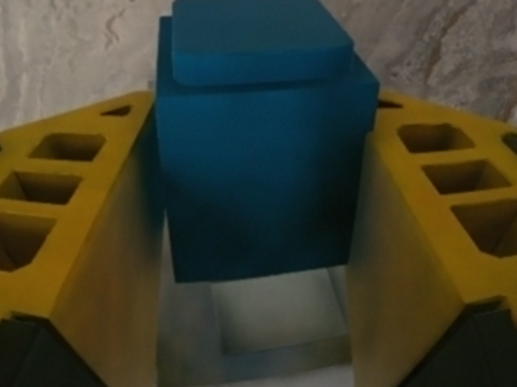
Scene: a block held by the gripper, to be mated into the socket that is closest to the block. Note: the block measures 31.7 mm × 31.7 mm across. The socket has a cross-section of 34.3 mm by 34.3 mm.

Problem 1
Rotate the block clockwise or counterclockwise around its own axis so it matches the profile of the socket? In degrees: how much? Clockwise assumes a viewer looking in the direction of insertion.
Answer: counterclockwise, 1 degree

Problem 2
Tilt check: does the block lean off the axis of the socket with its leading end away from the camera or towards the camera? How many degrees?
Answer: towards, 8 degrees

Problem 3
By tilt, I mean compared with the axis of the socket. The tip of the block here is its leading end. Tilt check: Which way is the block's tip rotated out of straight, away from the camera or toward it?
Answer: The tip is rotated 8° toward the camera.

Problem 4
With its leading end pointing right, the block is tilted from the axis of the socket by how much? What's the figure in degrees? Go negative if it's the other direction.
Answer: 0

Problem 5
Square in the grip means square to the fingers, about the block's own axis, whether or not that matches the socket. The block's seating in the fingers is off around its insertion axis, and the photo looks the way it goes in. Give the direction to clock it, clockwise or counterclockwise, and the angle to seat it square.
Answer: clockwise, 8°

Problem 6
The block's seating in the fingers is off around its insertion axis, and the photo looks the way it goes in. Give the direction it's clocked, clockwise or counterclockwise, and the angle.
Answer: counterclockwise, 8°

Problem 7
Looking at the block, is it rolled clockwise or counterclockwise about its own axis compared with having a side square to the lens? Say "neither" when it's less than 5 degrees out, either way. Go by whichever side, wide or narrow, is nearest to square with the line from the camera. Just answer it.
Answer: counterclockwise

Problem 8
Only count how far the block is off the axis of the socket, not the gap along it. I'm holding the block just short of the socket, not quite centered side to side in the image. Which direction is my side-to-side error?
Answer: Leftward.

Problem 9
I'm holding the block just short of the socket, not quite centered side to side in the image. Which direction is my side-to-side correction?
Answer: Rightward.

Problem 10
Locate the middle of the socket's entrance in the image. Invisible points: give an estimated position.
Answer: [285, 279]

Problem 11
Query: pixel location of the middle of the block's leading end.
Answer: [251, 218]

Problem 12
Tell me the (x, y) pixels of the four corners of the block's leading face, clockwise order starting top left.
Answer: [170, 176], [309, 165], [351, 264], [174, 284]

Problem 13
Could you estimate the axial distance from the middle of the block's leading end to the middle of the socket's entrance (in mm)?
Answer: 22.4 mm

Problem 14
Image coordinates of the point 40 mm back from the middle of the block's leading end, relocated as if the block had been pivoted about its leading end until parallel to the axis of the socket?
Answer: [253, 52]

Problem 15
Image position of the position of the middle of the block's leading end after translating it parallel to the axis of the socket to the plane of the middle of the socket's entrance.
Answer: [251, 276]

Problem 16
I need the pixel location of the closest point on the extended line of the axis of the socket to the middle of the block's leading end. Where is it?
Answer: [292, 222]
